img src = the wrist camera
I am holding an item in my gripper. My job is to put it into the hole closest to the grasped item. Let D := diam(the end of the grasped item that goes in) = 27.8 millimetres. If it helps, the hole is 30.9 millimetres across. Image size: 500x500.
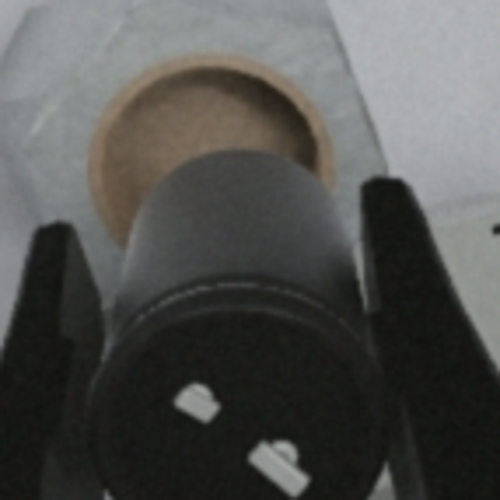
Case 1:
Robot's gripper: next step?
Move the item 4 mm left and 3 mm toward the camera. Then slide it straight in.
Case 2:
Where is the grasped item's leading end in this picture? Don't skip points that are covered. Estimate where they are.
(240, 248)
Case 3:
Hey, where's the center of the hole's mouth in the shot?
(211, 172)
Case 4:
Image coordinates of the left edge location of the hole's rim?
(101, 167)
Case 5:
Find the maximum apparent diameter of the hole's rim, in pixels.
220
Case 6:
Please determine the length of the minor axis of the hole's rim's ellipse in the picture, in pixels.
205
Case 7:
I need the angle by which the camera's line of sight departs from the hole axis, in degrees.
21
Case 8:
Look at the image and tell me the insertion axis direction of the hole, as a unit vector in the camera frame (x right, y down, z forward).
[0.02, -0.30, 0.95]
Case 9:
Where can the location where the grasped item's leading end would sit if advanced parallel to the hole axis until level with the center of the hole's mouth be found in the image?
(240, 193)
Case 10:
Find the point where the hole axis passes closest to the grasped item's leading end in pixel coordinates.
(206, 225)
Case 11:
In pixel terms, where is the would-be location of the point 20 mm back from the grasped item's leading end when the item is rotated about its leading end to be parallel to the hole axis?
(239, 321)
